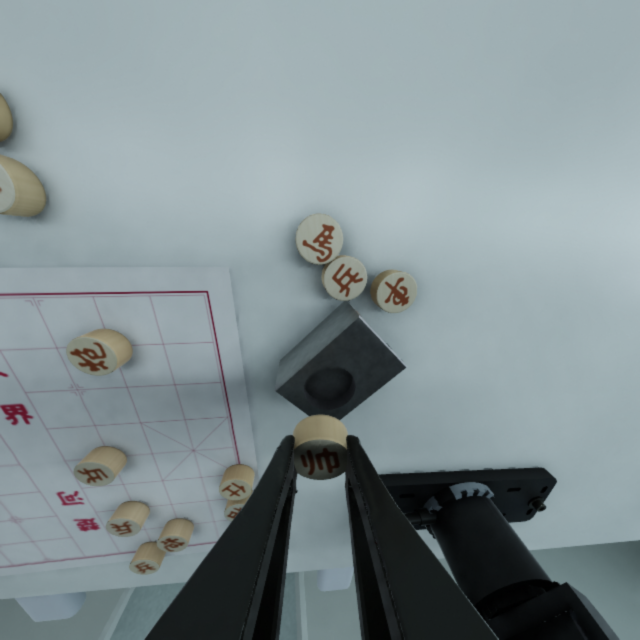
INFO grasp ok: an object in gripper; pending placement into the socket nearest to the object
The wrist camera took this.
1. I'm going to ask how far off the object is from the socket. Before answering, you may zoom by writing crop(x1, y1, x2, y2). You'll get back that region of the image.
crop(240, 300, 420, 480)
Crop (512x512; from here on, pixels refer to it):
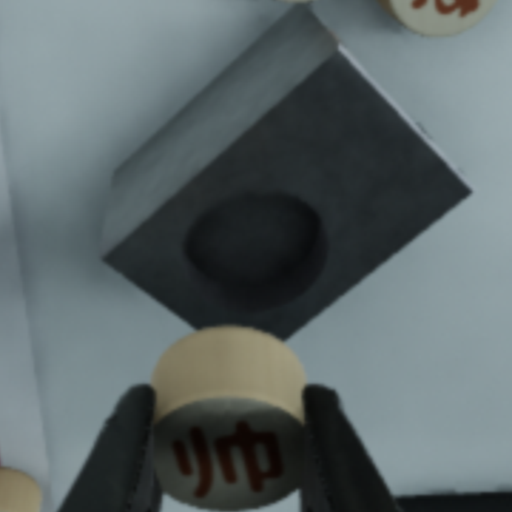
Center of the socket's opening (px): (255, 253)
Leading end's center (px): (228, 380)
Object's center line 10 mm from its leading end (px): (228, 441)
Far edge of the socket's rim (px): (263, 311)
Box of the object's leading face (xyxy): [151, 322, 305, 432]
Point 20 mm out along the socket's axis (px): (272, 332)
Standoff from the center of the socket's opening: 23.9 mm
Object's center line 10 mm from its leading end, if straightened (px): (235, 439)
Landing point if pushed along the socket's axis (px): (217, 277)
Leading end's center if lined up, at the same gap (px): (276, 352)
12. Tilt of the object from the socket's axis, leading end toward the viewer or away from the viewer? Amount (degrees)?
Toward, 2°
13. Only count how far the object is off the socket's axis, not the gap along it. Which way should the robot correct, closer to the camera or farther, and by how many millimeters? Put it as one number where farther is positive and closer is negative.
-4.2 mm
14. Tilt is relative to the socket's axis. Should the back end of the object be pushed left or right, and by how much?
Right, 5°
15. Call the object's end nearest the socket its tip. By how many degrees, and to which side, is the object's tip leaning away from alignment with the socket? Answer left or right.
5 degrees, right
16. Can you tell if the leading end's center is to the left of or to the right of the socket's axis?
Left
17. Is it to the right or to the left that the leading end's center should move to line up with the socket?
Right
